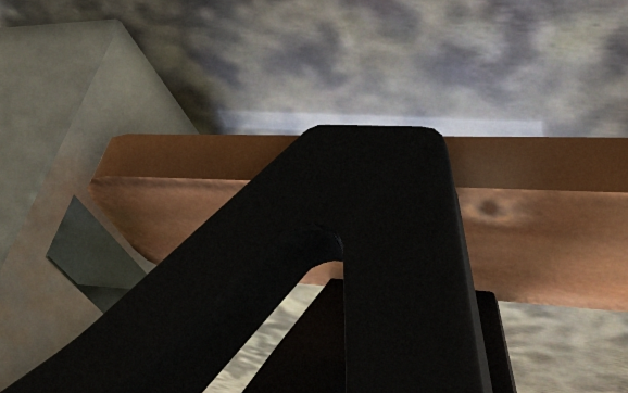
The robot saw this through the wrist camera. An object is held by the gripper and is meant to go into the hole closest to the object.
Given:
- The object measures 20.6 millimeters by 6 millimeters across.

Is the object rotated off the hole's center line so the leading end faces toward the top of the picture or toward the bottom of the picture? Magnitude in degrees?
up, 1 degree
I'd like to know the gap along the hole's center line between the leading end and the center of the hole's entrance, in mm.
3.2 mm
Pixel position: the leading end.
(123, 205)
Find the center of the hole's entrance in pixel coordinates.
(109, 275)
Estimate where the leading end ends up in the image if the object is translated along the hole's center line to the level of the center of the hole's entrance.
(102, 204)
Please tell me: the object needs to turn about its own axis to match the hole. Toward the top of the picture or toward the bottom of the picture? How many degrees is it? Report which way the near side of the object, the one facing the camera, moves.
down, 1 degree
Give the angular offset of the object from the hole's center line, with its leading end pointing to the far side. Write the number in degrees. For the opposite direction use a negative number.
0
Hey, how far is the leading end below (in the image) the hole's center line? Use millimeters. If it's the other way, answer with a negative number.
-8.8
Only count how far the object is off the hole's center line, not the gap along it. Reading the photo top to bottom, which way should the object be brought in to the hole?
Toward the bottom
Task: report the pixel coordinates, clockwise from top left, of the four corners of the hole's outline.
(73, 194), (163, 291), (140, 349), (44, 257)
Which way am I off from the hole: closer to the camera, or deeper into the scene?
Closer to the camera.
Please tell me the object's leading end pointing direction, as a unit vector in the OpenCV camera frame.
[-0.88, -0.04, 0.48]
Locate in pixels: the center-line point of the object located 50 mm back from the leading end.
(536, 226)
